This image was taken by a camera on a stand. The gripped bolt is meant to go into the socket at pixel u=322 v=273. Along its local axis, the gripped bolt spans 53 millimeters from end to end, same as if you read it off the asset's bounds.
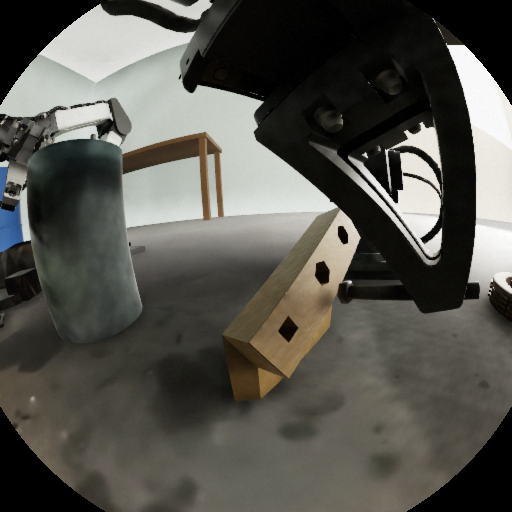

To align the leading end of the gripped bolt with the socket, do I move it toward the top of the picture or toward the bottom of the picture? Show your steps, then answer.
Leading end at (341, 292), socket at (322, 273)
Gap along the axis ≈ 4.4 mm
Pushed straight in, it lands at (332, 292)
Its miss has a component of 21.0 px toward the bottom of the picture
Scale that way ≈ 2.45 px/mm
Offset = 21.0 / 2.45 = 8.6 mm
=> Up
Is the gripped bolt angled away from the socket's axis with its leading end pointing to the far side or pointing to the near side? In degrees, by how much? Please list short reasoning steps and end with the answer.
If it were straight, the gripped bolt would be seen about 58° from end-on
It's seen about 60° from end-on
Its tail end leans 60 - 58 = 2° to the far side, so its leading end points to the near side
=> 2° to the near side
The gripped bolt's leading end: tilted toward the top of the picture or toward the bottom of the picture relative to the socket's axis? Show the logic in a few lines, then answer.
Leading end at (341, 292)
50 mm back along its center line: (470, 290)
If it were straight, that would be at (469, 271)
The difference has a component of 19.5 px toward the bottom of the picture
At about 3.35 px/mm, that's 19.5 / 3.35 = 5.8 mm
Its tail end leans asin(5.8 / 50) = 7° that way, so its leading end points toward the top of the picture
=> Up
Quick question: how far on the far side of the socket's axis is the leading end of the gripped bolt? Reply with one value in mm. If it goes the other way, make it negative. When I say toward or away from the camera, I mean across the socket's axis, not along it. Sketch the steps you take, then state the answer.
Leading end at (341, 292), socket at (322, 273)
Gap along the axis ≈ 4.4 mm
Pushed straight in, it lands at (332, 292)
Its miss has a component of 7.7 px to the far side
Scale that way ≈ 1.42 px/mm
Offset = 7.7 / 1.42 = 5.4 mm
=> 5.4
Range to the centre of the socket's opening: 8.3 cm
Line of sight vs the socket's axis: 53°
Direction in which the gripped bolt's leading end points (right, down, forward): [-0.59, 0.08, 0.80]
